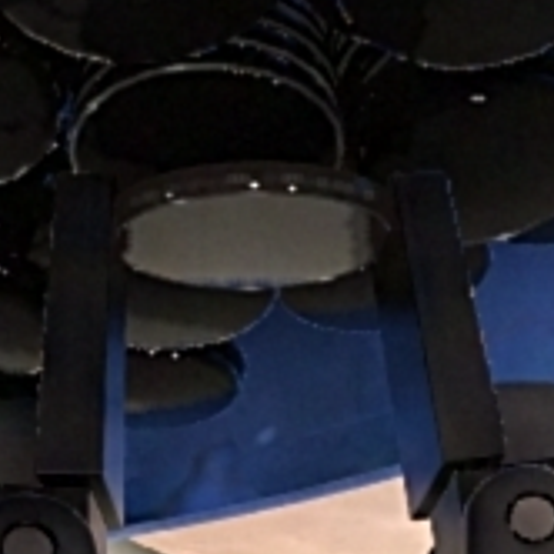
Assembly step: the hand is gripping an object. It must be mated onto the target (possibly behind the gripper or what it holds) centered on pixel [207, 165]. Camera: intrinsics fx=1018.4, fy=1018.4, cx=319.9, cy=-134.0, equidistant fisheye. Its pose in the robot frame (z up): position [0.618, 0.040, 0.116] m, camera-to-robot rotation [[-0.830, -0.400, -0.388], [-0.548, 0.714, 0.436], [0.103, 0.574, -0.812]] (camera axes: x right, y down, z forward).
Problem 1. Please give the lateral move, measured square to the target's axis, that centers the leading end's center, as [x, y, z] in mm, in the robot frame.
[4.3, 3.1, 0.0]
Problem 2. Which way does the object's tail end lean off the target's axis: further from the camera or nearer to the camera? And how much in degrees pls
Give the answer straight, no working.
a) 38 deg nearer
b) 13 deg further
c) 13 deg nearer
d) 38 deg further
b
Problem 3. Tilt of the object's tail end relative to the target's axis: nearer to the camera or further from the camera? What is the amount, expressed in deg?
13 deg further
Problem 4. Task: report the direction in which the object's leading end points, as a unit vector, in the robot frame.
[0.09, -0.21, -0.97]
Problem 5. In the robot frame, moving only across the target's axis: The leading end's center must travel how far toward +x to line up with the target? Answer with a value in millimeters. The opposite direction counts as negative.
4.3
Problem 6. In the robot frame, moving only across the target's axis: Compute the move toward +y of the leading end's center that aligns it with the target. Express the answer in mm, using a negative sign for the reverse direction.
3.1
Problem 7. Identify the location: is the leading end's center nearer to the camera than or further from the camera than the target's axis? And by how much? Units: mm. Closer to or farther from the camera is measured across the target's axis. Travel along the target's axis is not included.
0.4 mm nearer
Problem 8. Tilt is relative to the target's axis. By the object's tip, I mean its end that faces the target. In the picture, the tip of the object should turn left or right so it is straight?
left
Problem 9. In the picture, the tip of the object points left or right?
right
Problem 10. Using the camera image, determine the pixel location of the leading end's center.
[252, 221]
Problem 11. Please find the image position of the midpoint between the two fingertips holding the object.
[251, 215]
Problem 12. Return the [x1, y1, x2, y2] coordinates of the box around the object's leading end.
[104, 160, 399, 269]
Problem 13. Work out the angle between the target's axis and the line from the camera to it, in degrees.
52
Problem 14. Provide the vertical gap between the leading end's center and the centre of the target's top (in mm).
9.5
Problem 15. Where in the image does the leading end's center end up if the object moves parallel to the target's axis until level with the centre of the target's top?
[247, 162]
